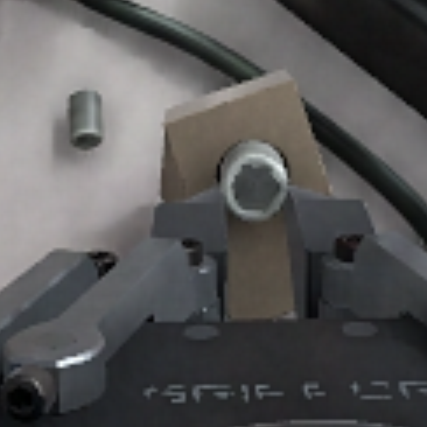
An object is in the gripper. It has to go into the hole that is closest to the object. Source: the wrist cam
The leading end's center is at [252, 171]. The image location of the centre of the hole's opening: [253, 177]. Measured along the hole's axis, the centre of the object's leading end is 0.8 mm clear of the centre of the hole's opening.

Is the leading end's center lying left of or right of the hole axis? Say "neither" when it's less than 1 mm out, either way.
neither

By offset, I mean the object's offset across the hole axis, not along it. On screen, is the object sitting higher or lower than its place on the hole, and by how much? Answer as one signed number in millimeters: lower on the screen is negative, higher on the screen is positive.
+1.5 mm

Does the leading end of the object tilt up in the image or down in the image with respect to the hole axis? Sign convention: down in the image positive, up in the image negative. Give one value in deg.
-1.7

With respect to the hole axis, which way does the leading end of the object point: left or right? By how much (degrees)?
right, 1.1 degrees

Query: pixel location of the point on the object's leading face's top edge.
[252, 140]

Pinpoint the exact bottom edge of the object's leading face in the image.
[252, 202]

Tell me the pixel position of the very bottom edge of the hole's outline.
[253, 215]

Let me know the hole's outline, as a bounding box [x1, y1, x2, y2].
[215, 139, 291, 215]

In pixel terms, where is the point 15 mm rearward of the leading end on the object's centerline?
[254, 186]

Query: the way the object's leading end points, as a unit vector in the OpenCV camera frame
[0.01, -0.06, 1.00]

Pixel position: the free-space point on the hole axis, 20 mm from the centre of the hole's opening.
[258, 195]

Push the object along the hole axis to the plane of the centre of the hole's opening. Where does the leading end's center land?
[252, 170]
